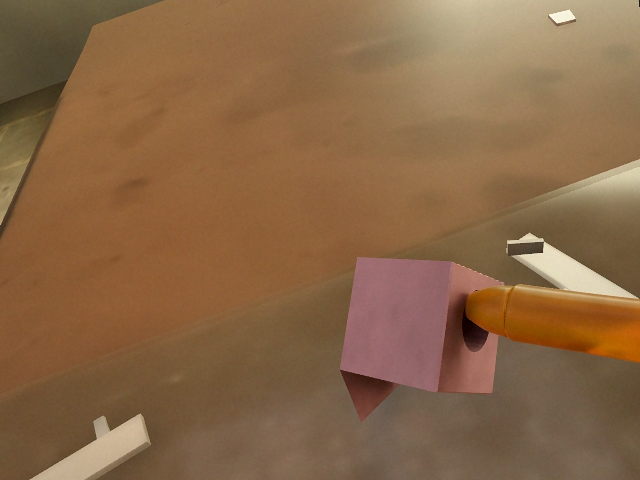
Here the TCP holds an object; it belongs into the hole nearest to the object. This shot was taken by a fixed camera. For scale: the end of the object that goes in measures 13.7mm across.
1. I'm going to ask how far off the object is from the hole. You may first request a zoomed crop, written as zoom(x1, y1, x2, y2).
zoom(320, 110, 640, 430)
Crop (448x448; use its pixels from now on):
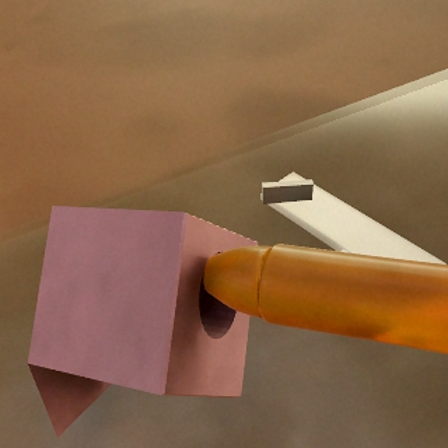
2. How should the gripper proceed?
Tilt the object's tail end 2 degrees toward the top of the picture and 4 degrees to the near side, pivoting on its leading end. Shift the object 4 mm toward the bottom of the picture and 7 mm to the far side. Then slide it straight in.
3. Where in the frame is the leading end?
[210, 274]
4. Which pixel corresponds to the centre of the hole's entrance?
[219, 295]
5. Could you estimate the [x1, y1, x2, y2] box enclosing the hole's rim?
[199, 251, 238, 338]
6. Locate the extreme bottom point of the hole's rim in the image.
[216, 339]
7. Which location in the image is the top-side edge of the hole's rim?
[223, 251]
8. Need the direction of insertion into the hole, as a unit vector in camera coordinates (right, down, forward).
[-0.73, -0.01, 0.68]
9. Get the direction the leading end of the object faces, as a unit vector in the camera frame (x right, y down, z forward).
[-0.77, -0.06, 0.63]
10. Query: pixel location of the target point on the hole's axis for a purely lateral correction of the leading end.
[226, 296]
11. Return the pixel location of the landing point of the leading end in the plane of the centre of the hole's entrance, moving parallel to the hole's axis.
[203, 273]
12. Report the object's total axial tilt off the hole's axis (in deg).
5
